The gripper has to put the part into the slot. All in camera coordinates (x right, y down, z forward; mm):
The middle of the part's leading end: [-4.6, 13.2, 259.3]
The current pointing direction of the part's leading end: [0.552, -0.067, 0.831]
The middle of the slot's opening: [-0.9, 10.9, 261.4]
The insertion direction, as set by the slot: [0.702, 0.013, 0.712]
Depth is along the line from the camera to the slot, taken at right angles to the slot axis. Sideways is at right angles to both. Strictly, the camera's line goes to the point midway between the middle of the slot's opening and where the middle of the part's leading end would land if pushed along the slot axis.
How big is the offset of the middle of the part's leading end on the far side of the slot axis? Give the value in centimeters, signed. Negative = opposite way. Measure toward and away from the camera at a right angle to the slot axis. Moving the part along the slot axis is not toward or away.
0.12
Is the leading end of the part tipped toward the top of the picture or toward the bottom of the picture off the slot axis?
up
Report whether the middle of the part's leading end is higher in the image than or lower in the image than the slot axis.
lower
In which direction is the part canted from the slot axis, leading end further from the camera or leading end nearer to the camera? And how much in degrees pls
11 degrees further
